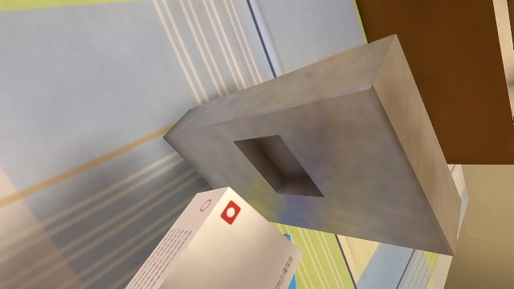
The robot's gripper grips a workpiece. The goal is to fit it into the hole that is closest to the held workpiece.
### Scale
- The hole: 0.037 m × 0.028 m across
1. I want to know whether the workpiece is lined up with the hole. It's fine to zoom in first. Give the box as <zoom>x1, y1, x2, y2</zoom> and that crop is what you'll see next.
<zoom>110, 59, 340, 289</zoom>
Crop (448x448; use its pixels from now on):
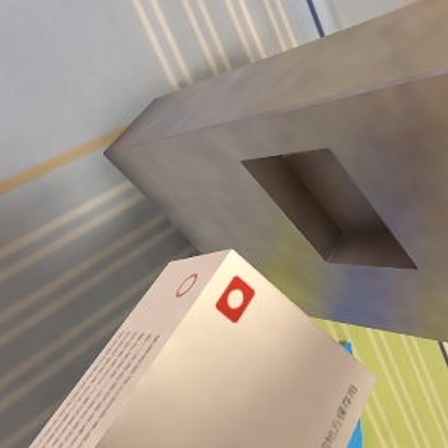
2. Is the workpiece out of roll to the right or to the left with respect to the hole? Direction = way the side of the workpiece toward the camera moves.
left
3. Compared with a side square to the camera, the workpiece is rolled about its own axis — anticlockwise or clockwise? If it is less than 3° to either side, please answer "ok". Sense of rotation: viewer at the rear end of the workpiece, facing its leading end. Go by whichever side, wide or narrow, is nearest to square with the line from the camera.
clockwise
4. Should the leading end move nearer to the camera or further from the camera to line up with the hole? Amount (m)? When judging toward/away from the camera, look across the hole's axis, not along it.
further, 0.0052 m
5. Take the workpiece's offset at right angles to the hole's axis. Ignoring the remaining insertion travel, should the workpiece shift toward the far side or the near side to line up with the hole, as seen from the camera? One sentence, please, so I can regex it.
It should shift toward the far side.
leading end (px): (268, 315)
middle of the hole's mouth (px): (327, 214)
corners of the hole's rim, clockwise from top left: (239, 160), (328, 147), (419, 269), (326, 262)
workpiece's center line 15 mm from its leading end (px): (223, 389)
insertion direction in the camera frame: [0.49, -0.71, 0.51]
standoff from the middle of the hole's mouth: 0.0279 m
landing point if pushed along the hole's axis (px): (334, 204)
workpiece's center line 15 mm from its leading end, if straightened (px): (223, 389)
